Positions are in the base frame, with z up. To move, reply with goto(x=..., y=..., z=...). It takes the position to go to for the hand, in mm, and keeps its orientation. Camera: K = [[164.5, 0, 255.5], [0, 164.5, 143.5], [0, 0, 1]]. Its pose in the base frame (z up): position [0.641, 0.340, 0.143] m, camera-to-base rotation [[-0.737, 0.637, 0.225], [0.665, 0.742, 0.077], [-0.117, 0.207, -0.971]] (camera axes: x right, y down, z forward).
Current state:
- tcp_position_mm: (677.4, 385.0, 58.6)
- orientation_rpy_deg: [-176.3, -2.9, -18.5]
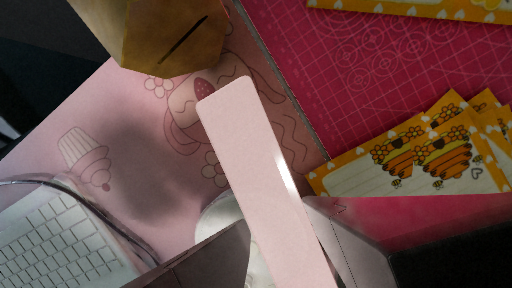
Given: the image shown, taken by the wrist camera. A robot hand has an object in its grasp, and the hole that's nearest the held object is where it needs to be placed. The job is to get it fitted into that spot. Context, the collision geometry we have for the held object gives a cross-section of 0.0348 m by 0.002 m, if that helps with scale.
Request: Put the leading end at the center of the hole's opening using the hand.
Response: goto(x=675.7, y=352.5, z=53.2)
